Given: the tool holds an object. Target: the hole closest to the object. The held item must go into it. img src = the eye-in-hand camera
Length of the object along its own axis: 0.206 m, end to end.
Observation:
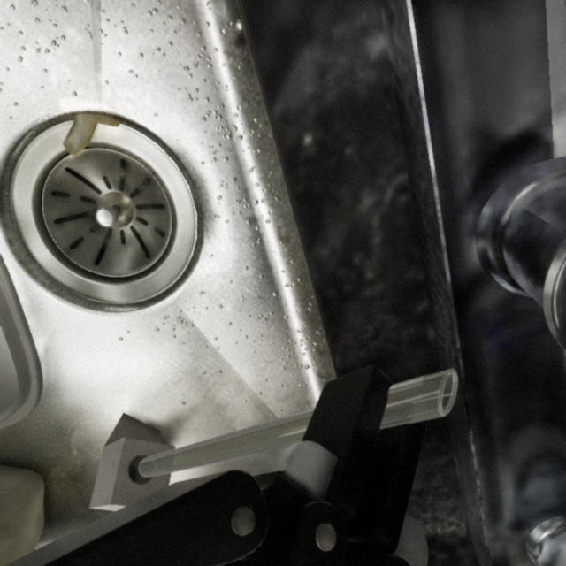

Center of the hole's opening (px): (141, 469)
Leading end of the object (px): (147, 467)
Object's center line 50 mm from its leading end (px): (184, 458)
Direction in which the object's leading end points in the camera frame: [-0.56, 0.37, 0.74]
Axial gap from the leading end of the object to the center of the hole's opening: 13.7 mm
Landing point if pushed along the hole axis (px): (138, 470)
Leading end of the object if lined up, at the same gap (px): (150, 466)
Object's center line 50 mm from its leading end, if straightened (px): (184, 455)
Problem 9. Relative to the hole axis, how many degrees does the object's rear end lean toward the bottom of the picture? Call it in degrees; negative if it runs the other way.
1
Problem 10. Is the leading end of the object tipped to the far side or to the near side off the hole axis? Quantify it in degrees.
0 deg
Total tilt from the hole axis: 1 deg
